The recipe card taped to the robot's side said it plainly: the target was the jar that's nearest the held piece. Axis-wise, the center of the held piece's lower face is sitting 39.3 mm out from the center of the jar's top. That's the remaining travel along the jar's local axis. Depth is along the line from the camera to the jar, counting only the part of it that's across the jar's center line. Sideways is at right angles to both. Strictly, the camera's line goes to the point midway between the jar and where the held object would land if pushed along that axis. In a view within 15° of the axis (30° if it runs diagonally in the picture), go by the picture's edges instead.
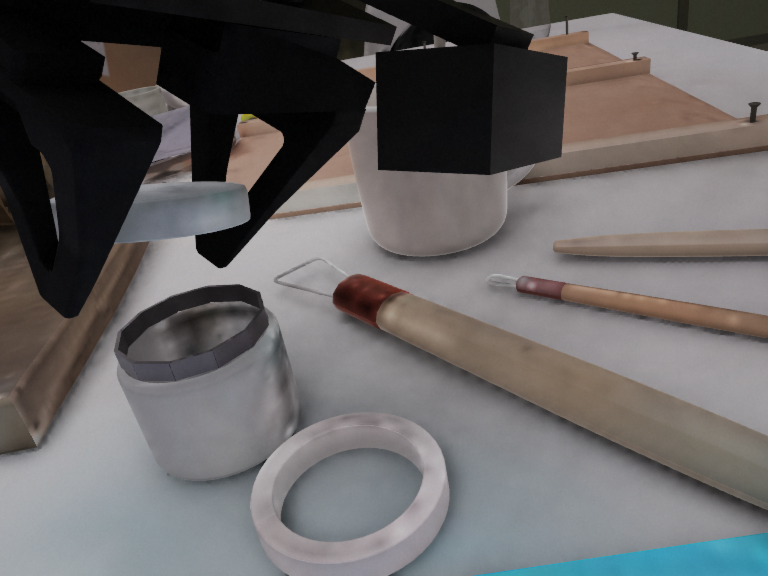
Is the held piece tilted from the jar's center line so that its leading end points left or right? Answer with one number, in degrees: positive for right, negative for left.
-11

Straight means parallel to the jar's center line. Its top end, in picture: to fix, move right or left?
left

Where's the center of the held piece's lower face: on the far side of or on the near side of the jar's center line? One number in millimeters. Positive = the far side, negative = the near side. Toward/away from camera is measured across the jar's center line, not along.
-6

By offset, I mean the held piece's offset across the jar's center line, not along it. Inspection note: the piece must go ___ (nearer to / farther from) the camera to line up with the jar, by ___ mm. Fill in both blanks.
Farther from, 6 mm

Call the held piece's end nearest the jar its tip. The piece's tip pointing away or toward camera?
toward

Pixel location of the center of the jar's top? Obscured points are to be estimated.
(190, 320)

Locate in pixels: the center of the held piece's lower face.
(155, 224)

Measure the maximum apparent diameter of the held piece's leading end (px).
201

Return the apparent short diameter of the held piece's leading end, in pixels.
27

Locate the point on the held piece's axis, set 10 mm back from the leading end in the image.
(150, 193)

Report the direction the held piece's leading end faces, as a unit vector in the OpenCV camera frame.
[0.05, 0.96, 0.27]

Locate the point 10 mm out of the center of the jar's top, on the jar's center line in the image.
(181, 296)

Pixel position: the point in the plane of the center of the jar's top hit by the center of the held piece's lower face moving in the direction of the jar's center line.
(192, 327)
